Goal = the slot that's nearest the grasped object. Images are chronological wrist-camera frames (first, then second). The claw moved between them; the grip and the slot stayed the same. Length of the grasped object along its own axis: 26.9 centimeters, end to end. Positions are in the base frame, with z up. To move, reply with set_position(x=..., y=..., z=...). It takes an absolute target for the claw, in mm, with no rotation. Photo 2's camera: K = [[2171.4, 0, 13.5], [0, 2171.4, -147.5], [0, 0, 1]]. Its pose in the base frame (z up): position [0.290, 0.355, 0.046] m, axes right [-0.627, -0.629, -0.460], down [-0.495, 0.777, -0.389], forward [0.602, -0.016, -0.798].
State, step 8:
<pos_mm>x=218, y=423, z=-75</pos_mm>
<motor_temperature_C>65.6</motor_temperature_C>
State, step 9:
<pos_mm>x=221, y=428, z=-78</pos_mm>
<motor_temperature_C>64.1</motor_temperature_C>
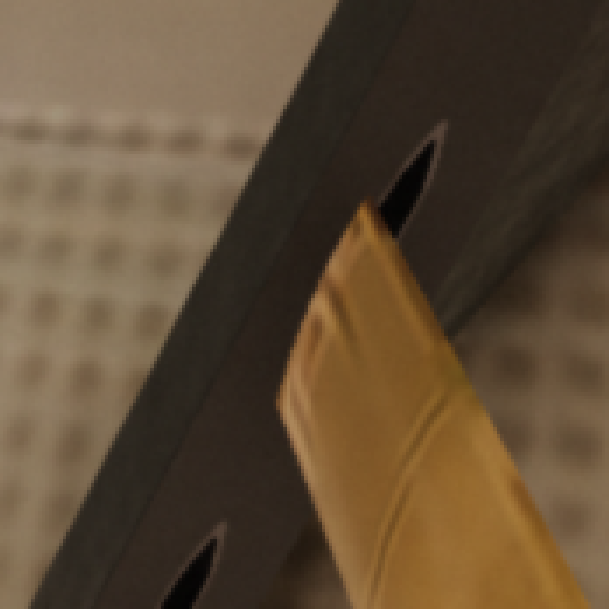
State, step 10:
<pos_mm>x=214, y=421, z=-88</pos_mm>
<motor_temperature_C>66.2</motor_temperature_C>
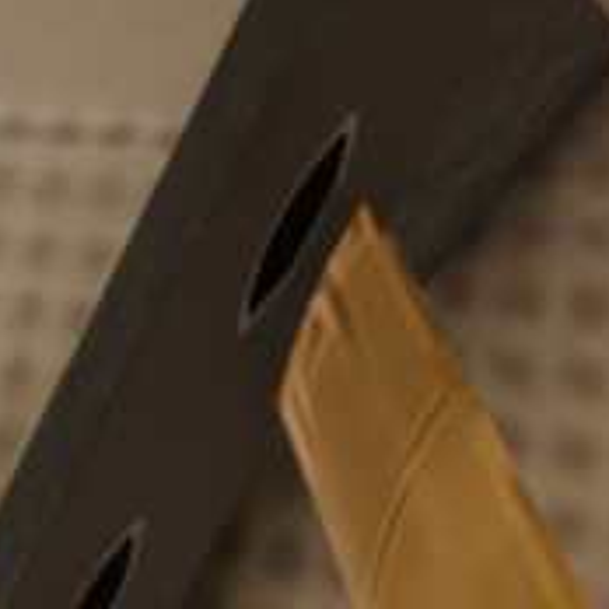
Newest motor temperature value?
66.2 C
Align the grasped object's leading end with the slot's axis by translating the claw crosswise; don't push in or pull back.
set_position(x=212, y=422, z=-94)
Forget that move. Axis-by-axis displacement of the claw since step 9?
x=-7, y=-7, z=-10
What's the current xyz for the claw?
x=214, y=421, z=-88
